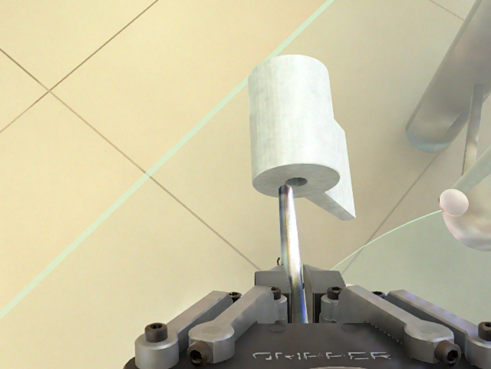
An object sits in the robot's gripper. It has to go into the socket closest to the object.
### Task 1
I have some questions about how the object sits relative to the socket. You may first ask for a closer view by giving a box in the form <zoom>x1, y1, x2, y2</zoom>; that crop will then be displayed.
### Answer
<zoom>240, 150, 340, 250</zoom>
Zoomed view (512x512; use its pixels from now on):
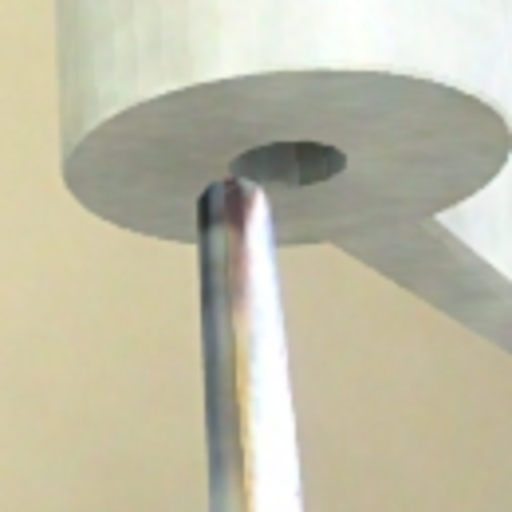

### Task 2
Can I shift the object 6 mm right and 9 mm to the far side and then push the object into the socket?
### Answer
Yes. It's already straight, so go ahead.

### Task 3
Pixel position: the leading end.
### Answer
(231, 184)

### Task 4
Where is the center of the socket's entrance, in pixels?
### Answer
(287, 165)

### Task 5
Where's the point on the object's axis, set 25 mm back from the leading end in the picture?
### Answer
(250, 439)

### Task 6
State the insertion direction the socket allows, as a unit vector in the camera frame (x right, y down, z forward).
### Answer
[-0.03, -0.92, 0.39]

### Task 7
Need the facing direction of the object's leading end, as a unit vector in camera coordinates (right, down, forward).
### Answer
[-0.04, -0.92, 0.39]

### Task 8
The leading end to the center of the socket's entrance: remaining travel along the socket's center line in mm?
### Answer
6 mm

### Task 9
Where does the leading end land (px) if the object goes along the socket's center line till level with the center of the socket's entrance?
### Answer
(227, 131)
